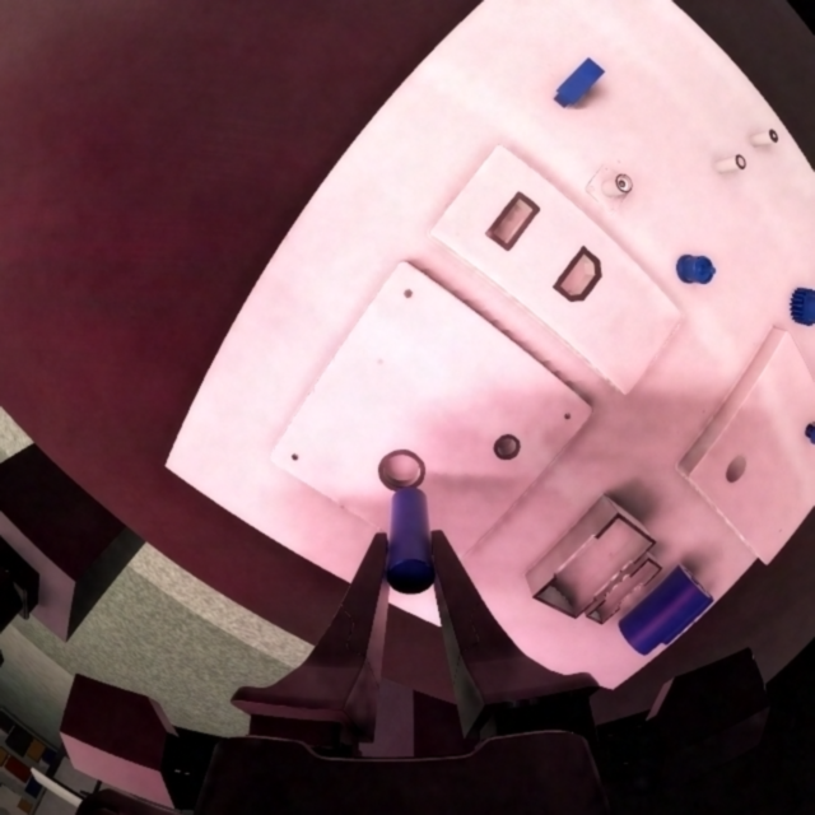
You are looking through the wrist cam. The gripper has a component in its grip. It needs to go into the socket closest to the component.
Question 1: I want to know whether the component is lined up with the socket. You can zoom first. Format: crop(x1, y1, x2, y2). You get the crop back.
crop(320, 420, 490, 590)
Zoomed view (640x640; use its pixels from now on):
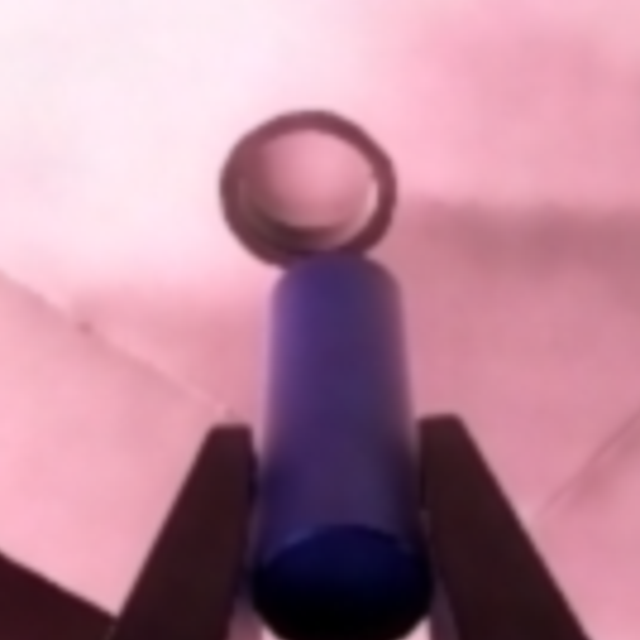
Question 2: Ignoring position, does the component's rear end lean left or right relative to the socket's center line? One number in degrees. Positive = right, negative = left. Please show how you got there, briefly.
Leading end at (336, 310)
30 mm back along its center line: (338, 465)
If it were straight, that would be at (337, 469)
The difference has a component of 1.1 px right
At about 10.22 px/mm, that's 1.1 / 10.22 = 0.1 mm
Its rear end leans asin(0.1 / 30) = 0° that way
Answer: 0
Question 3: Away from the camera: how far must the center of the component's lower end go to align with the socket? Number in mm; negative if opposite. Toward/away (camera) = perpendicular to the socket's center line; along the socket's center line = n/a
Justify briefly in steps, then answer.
Leading end at (336, 310), socket at (308, 194)
Gap along the axis ≈ 16.8 mm
Pushed straight in, it lands at (336, 239)
Its miss has a component of 44.2 px away from the camera
Scale that way ≈ 7.15 px/mm
Offset = 44.2 / 7.15 = 6.2 mm
Answer: -6.2
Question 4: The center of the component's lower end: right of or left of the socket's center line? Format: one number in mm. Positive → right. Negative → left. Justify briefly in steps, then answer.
Leading end at (336, 310), socket at (308, 194)
Gap along the axis ≈ 16.8 mm
Pushed straight in, it lands at (336, 239)
Its miss has a component of 29.0 px right
Scale that way ≈ 8.09 px/mm
Offset = 29.0 / 8.09 = 3.6 mm
Answer: 3.6
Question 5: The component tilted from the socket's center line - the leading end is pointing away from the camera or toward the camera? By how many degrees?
away, 1 degree
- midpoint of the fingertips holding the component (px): (322, 449)
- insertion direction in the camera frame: [0.00, -0.32, 0.95]
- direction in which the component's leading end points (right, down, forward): [0.00, -0.30, 0.95]
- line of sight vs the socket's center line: 27 degrees
